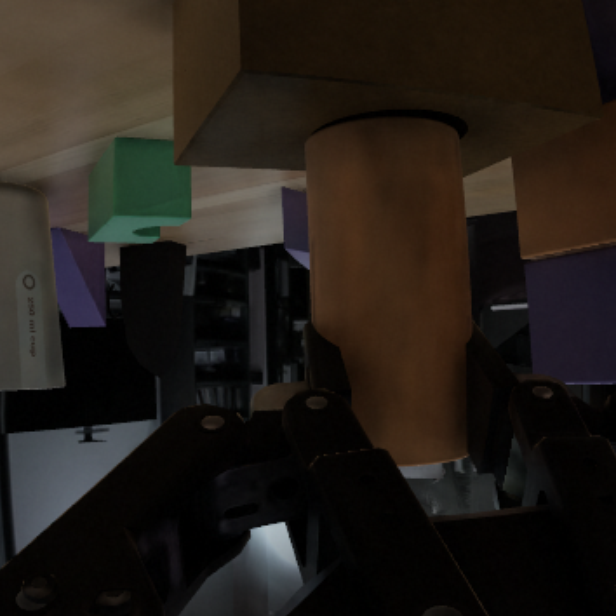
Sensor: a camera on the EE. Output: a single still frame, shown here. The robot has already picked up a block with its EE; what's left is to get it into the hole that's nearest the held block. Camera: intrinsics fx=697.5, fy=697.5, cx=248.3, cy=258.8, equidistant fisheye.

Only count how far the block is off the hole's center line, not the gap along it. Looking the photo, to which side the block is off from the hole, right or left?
Left
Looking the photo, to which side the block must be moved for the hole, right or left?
Right
